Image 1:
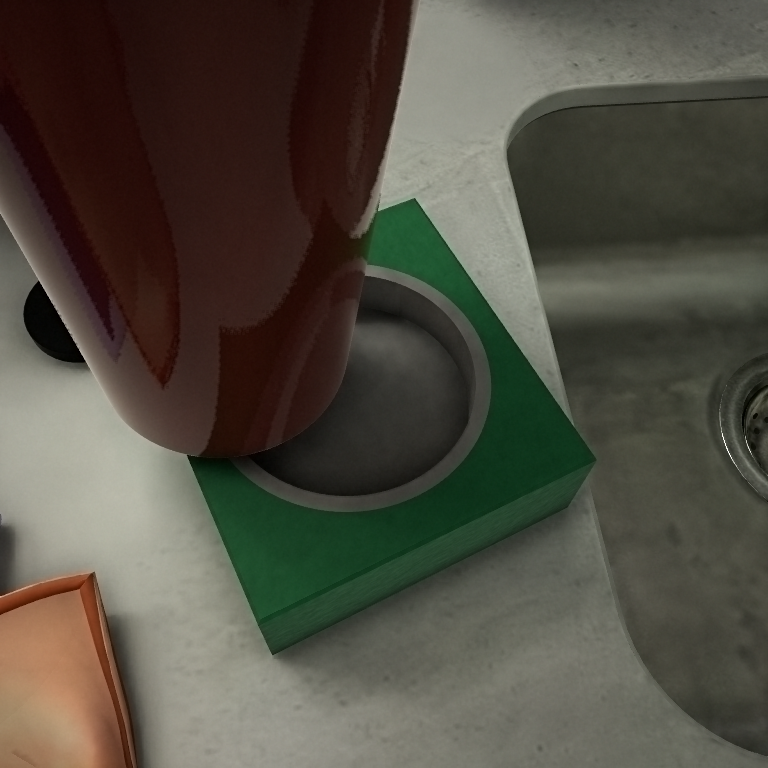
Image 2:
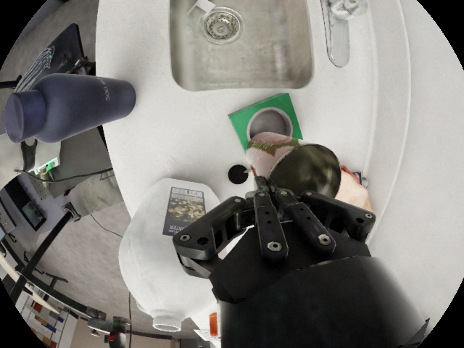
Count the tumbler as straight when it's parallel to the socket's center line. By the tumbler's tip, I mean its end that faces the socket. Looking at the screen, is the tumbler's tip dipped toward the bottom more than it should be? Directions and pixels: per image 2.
Yes
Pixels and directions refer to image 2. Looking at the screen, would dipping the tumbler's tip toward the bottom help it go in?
No
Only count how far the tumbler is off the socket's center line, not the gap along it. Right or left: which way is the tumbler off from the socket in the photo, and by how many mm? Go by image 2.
Left, 7.7 mm
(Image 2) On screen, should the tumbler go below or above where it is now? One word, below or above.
above
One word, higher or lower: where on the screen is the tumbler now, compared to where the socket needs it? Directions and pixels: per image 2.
lower
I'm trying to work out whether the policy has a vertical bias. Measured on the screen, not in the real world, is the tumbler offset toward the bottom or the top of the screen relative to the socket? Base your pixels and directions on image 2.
Bottom
